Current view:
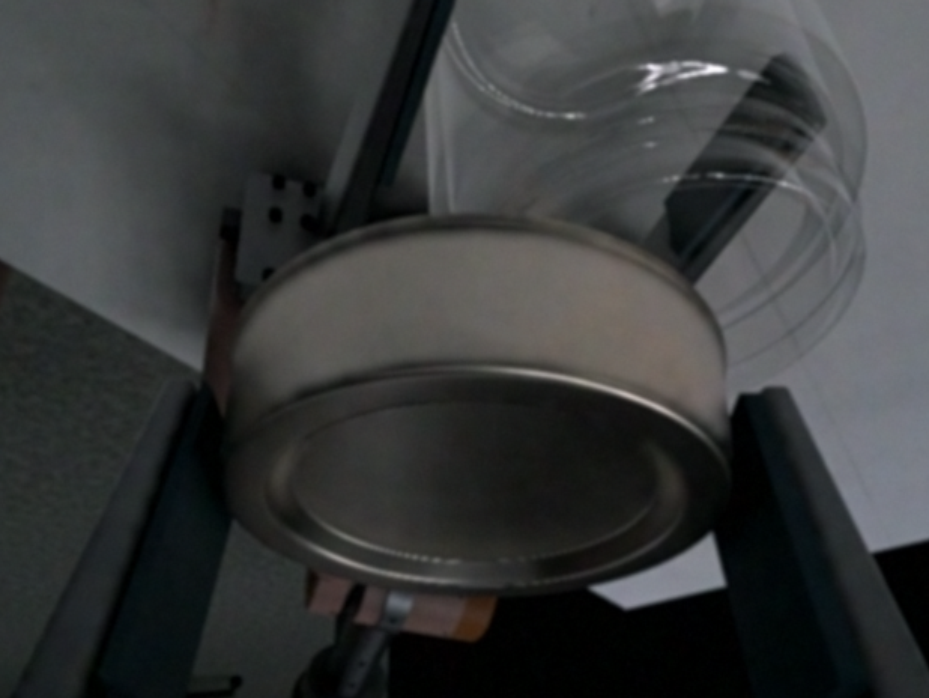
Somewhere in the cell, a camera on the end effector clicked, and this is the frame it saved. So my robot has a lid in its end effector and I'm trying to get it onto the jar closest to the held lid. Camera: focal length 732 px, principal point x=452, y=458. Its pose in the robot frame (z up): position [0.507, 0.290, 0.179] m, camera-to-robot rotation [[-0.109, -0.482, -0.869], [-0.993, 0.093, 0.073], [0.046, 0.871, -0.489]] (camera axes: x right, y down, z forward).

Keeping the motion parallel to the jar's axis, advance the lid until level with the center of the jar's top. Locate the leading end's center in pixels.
x=470, y=330
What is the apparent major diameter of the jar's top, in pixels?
401
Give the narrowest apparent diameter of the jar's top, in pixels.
231
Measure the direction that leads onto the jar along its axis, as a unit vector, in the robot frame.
[0.00, 0.00, -1.00]
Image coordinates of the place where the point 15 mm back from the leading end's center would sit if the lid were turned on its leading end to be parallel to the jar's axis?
x=481, y=482
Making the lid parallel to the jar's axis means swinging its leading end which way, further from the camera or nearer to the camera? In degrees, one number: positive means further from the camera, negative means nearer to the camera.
-1.1
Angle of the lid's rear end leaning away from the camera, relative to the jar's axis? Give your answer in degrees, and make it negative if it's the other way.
-1.1
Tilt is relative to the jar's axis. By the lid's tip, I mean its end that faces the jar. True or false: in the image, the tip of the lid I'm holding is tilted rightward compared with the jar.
True
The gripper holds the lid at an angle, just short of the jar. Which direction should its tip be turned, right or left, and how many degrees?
Left, 4.1 degrees
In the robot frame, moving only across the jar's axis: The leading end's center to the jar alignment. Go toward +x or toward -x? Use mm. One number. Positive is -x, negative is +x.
3.5
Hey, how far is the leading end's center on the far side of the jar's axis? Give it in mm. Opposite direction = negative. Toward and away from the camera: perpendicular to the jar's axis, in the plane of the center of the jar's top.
-7.4
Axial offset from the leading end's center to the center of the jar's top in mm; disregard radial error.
12.9 mm
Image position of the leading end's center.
x=474, y=395
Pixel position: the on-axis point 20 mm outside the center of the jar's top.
x=688, y=427
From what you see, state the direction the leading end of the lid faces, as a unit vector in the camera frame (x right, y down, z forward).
[0.03, -0.87, 0.49]
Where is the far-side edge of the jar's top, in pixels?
x=661, y=419
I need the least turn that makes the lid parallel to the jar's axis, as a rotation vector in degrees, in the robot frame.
[4, -1, 0]
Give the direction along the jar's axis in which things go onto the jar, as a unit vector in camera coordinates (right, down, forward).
[-0.05, -0.87, 0.49]
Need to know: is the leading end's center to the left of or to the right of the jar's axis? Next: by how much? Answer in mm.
31.0 mm left
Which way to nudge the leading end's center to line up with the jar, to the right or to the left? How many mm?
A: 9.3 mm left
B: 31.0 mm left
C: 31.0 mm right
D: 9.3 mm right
C
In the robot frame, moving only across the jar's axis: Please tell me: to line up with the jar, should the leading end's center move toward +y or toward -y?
-y
